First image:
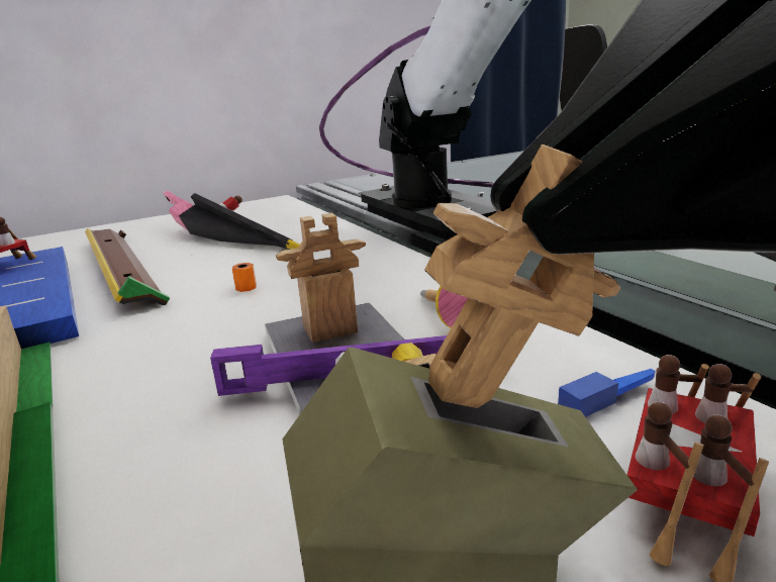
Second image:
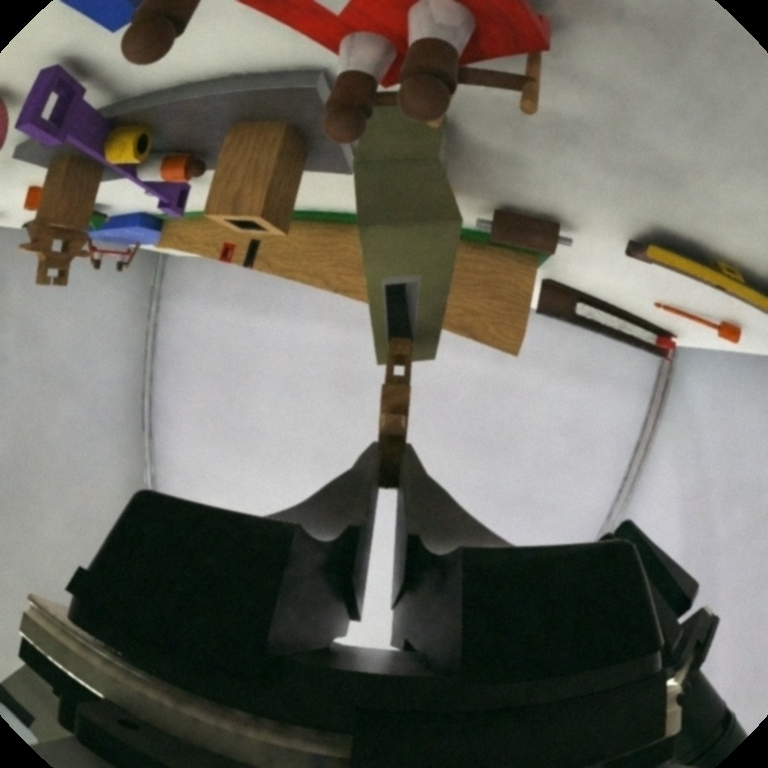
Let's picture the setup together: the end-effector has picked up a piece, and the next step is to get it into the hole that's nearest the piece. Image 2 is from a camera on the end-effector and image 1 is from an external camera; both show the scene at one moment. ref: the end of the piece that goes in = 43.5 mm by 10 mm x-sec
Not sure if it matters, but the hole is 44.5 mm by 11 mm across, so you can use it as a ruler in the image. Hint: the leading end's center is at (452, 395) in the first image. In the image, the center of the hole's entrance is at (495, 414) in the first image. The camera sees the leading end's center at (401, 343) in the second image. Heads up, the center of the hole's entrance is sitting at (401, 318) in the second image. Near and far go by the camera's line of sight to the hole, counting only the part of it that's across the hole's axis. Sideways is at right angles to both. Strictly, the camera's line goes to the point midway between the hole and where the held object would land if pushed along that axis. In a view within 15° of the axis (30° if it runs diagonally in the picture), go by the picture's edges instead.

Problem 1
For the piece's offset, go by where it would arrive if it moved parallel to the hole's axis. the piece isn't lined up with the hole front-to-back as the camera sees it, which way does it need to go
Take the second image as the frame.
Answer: forward, toward the camera

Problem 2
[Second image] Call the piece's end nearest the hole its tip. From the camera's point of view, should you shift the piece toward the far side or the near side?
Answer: The near side

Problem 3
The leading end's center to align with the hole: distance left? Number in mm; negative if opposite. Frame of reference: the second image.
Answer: -1.5

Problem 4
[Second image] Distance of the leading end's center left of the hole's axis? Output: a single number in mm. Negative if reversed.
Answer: +1.5

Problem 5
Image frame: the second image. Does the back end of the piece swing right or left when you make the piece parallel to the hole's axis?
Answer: Right

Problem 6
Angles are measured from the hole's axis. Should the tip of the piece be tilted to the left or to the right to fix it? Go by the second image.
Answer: The tip should be tilted to the left.
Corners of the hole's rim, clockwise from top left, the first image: (423, 382), (539, 411), (558, 442), (439, 416)
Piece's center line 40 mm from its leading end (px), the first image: (537, 252)
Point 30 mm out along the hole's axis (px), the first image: (571, 332)
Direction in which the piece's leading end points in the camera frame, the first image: [-0.44, 0.86, 0.27]
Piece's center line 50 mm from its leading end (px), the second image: (390, 461)
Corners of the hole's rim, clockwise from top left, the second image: (384, 284), (417, 281), (413, 343), (388, 346)
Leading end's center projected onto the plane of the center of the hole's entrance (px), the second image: (400, 339)
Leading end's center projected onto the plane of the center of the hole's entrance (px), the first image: (447, 401)

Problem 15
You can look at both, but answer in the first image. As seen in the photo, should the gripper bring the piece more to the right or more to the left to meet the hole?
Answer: It should bring it more to the right.

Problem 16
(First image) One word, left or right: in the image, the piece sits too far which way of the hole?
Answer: left
